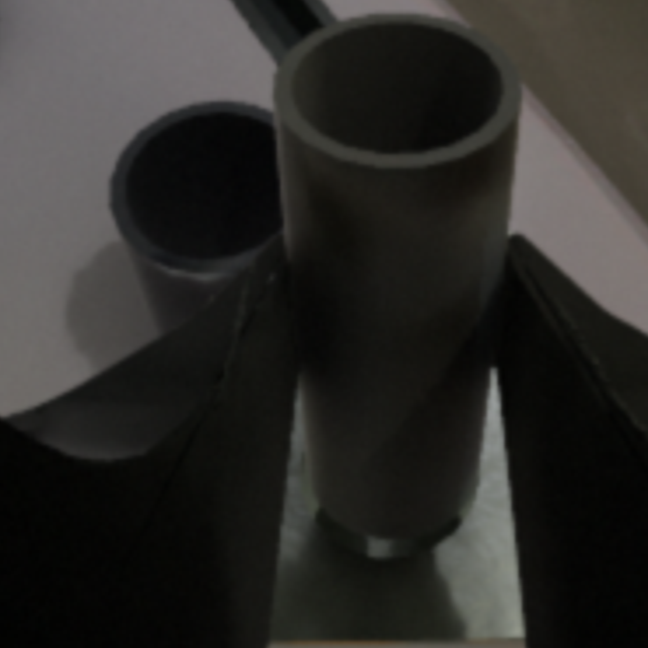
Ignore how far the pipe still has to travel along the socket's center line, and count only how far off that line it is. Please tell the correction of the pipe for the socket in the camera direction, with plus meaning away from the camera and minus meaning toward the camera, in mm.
+1.6 mm
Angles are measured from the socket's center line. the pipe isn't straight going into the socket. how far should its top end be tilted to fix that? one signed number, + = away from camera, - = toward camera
-11°
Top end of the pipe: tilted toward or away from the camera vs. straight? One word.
away
